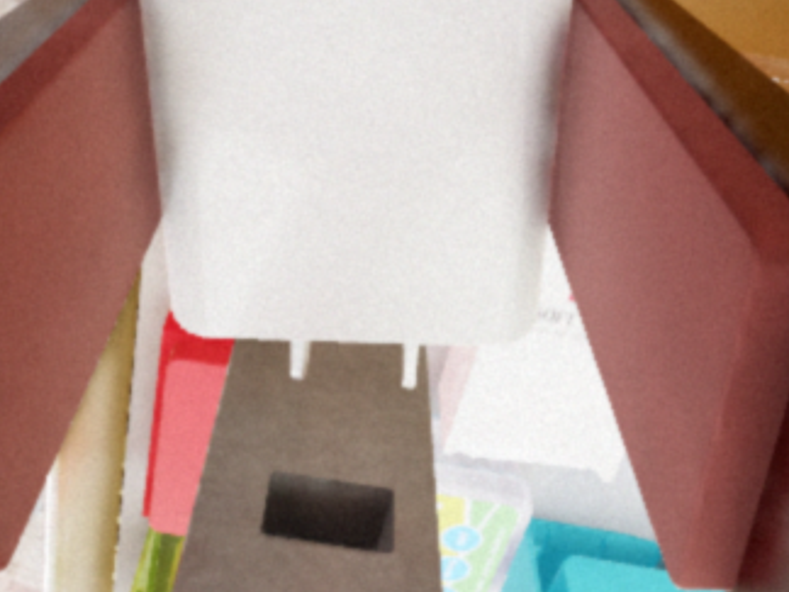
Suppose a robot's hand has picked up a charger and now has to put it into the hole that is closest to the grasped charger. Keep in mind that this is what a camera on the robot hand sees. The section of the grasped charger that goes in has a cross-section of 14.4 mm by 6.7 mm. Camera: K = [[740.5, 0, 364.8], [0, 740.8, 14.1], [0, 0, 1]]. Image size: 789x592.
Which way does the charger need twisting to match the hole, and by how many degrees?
Counterclockwise, 3°
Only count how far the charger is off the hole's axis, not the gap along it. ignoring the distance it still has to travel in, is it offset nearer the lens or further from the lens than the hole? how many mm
further from the lens, 4.5 mm
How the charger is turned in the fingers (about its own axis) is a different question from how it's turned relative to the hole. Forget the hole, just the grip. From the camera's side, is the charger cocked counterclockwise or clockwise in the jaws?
clockwise
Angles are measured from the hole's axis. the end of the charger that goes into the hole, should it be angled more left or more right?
left
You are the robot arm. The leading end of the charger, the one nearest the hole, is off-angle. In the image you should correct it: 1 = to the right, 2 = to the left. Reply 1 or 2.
2
